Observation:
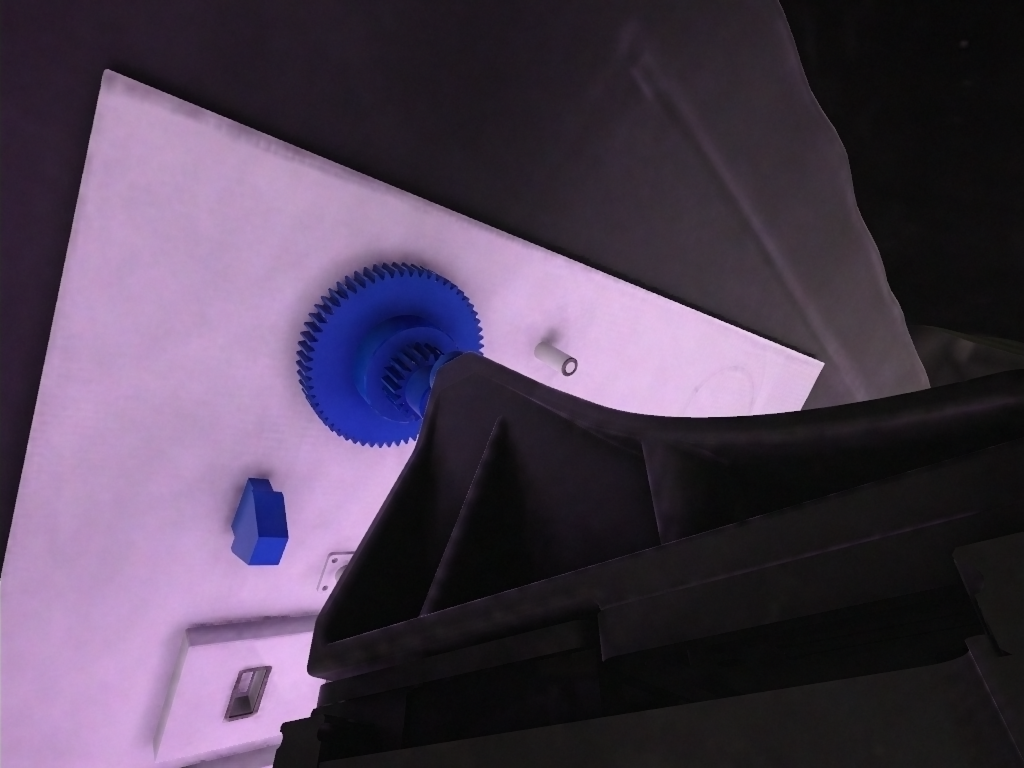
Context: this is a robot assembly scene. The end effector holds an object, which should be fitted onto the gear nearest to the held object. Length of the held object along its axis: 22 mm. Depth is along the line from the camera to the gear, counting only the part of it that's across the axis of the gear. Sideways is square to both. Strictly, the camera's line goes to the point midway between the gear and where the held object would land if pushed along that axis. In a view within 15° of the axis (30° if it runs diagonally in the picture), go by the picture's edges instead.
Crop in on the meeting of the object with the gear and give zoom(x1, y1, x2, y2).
zoom(350, 260, 530, 440)
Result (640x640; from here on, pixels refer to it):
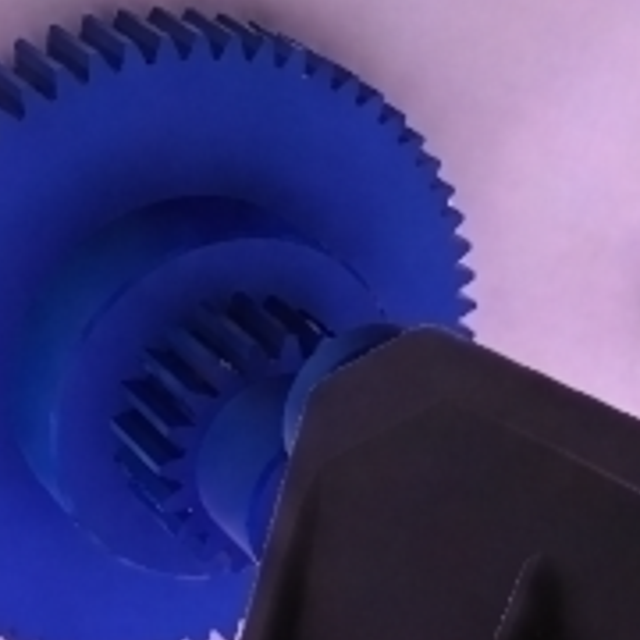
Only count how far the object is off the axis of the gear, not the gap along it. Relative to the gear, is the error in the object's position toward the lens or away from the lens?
Toward the lens
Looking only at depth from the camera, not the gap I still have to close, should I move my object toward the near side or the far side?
Toward the far side.
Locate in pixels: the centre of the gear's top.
[336, 507]
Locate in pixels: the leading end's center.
[366, 409]
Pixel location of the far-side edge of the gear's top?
[392, 553]
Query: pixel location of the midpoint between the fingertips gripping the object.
[440, 404]
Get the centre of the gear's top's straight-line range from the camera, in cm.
16.9 cm
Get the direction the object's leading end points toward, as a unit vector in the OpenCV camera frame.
[-0.51, -0.35, 0.78]
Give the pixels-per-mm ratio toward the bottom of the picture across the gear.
12.5
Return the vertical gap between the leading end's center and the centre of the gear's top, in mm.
2.5
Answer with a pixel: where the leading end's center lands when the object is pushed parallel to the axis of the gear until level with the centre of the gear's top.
[352, 397]
